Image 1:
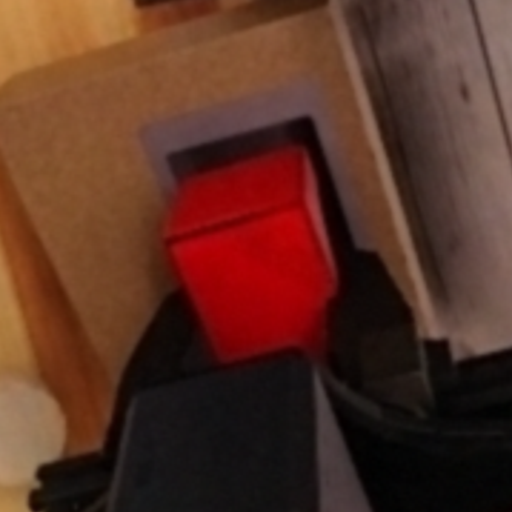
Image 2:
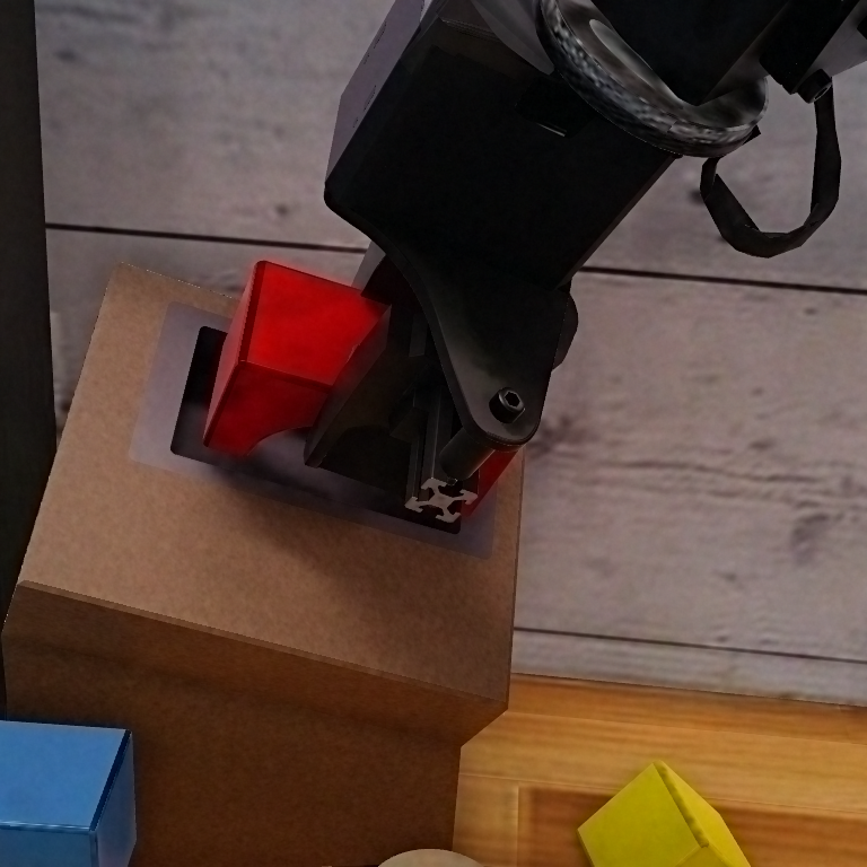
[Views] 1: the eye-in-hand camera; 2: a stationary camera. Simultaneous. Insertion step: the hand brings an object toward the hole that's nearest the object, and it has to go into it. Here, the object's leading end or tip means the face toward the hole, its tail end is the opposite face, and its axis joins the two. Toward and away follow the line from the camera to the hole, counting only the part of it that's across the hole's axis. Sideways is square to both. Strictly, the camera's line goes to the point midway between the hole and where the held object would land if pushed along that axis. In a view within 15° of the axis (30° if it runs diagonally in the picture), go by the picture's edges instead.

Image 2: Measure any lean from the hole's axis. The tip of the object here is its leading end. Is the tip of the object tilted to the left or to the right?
The tip is tilted to the right.
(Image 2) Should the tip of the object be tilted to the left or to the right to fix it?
The tip should be tilted to the left.
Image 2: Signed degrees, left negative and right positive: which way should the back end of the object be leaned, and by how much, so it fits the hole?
+2°
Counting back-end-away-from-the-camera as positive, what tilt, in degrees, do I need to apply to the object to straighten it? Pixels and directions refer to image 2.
-3 degrees
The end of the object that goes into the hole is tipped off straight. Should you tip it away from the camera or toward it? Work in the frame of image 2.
away
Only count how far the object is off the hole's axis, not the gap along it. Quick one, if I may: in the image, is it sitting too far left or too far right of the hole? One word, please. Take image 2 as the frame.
right
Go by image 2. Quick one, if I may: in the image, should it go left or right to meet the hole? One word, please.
left
